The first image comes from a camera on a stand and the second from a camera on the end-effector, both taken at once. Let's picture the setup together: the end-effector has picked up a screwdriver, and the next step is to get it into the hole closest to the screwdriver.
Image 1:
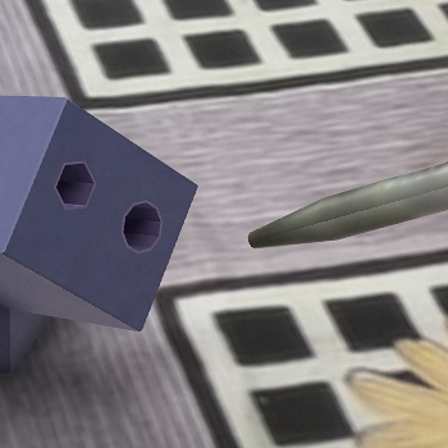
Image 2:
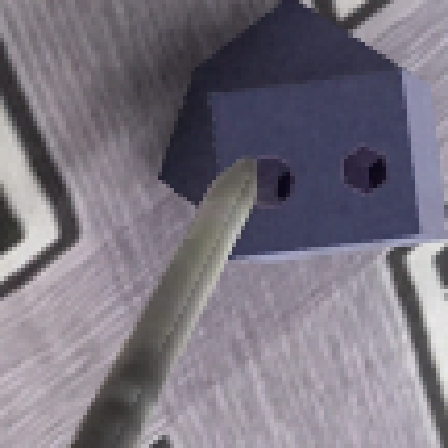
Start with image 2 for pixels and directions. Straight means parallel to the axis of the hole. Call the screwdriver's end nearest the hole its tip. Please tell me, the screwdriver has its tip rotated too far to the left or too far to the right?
Too far to the left.
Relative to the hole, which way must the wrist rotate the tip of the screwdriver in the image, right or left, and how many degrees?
Right, 4 degrees
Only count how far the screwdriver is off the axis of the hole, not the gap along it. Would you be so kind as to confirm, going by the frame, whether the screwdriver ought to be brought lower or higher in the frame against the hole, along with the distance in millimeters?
Lower, 1.3 mm
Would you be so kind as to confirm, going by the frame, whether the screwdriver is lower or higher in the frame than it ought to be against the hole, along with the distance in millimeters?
Higher, 1.3 mm
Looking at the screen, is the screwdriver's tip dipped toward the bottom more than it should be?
No
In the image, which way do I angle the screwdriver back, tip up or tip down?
Tip down
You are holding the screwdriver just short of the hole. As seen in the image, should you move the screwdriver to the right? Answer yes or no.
No
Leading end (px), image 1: (253, 240)
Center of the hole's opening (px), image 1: (142, 226)
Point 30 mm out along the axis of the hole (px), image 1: (279, 241)
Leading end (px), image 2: (247, 165)
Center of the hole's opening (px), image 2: (268, 182)
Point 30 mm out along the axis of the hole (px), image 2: (228, 173)
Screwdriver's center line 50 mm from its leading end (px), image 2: (195, 267)
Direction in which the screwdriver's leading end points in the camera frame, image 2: [0.07, -0.32, 0.95]
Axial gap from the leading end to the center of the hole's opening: 27.1 mm
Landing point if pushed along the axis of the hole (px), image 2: (282, 173)
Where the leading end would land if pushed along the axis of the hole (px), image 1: (130, 226)
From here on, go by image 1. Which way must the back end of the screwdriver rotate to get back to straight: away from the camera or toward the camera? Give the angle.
Toward the camera, 4°
